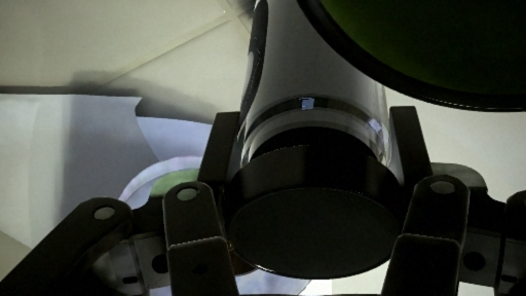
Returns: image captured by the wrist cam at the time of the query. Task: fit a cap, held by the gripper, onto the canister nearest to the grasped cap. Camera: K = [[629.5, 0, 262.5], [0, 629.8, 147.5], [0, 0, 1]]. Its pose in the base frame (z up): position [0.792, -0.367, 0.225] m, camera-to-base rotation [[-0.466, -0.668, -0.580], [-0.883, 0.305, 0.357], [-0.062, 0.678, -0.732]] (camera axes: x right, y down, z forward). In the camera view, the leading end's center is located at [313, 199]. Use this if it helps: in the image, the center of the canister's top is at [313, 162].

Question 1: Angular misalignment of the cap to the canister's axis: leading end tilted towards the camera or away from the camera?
Towards

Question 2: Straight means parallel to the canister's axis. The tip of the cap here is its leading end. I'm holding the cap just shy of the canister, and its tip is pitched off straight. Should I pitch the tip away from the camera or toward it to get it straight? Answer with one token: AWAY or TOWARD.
AWAY

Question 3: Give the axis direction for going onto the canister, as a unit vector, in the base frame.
[0.00, 0.00, -1.00]

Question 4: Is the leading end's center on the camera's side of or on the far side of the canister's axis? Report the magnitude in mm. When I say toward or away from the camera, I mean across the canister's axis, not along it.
Far side, 0.5 mm

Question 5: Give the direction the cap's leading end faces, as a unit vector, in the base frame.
[0.13, -0.05, -0.99]

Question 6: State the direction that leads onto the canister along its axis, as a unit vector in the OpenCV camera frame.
[0.06, -0.68, 0.73]

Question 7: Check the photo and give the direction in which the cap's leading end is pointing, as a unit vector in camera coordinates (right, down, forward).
[0.05, -0.77, 0.63]

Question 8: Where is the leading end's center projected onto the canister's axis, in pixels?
[313, 197]

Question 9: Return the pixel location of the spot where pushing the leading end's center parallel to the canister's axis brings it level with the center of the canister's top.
[314, 164]

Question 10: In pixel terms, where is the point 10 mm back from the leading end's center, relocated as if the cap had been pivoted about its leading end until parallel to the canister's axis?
[313, 228]
